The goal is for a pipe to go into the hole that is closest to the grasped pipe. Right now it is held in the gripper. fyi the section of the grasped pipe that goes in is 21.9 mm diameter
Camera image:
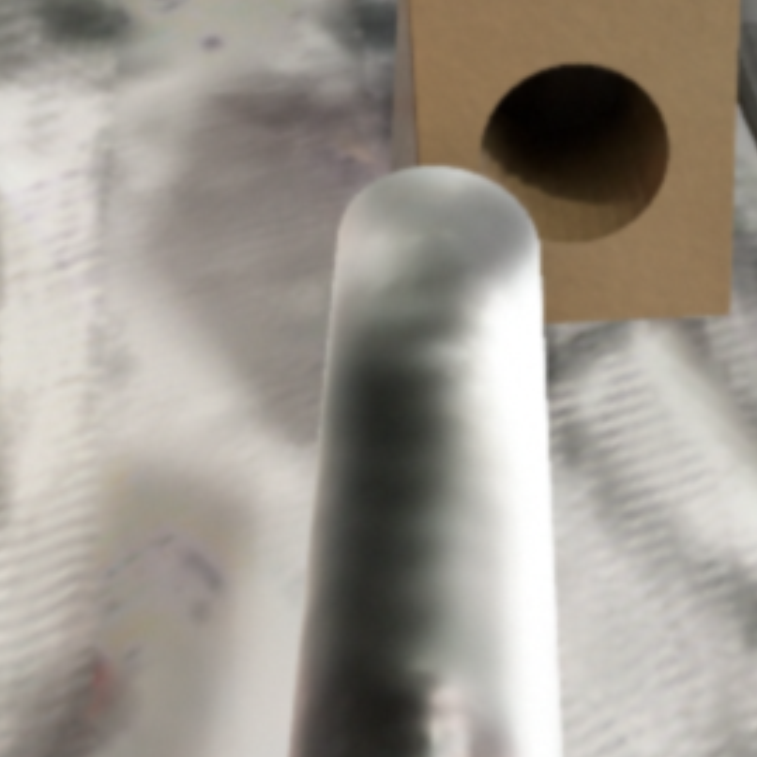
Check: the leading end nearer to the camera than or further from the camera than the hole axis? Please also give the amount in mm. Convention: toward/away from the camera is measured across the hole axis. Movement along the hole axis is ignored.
2 mm nearer
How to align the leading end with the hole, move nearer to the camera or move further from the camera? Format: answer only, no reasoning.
further
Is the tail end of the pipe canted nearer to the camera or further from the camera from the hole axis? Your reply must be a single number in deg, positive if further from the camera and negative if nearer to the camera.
13.5
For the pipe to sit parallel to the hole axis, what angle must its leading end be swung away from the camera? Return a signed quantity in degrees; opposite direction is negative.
13.5
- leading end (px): (438, 244)
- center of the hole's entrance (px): (574, 155)
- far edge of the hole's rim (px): (582, 242)
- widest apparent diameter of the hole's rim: 190 px
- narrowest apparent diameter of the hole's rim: 177 px
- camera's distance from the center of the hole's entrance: 21.2 cm
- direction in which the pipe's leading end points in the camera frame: [0.01, -0.66, 0.76]
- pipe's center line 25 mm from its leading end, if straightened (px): (439, 354)
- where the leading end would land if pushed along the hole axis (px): (437, 152)
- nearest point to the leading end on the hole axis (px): (593, 248)
